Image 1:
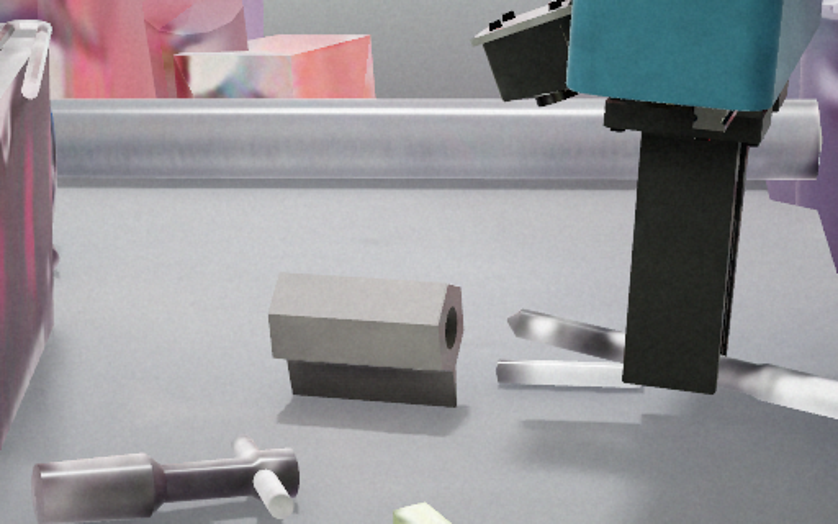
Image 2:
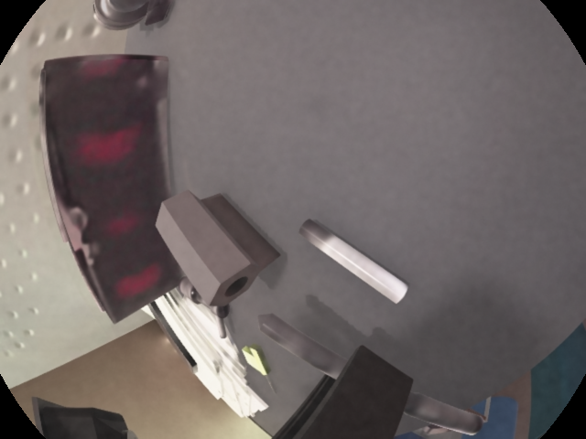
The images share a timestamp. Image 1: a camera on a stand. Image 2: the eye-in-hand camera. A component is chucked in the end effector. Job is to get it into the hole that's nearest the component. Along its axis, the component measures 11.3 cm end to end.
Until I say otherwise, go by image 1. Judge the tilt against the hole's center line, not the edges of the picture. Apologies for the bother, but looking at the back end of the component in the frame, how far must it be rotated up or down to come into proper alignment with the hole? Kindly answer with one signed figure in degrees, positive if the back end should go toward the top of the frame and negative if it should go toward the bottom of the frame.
+10°

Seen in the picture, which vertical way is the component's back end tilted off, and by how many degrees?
Down, 10°

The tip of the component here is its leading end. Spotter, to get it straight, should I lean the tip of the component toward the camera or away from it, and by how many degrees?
Away from the camera, 6°

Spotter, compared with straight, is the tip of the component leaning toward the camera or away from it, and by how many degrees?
Toward the camera, 6°

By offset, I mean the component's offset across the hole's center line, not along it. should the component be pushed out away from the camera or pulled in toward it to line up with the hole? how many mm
pulled in toward the camera, 1.7 mm

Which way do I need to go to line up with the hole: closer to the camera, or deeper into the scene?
Closer to the camera.

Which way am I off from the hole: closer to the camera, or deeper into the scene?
Deeper into the scene.

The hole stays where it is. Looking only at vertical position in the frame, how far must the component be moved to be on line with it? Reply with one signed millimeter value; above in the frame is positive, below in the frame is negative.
-3.1 mm
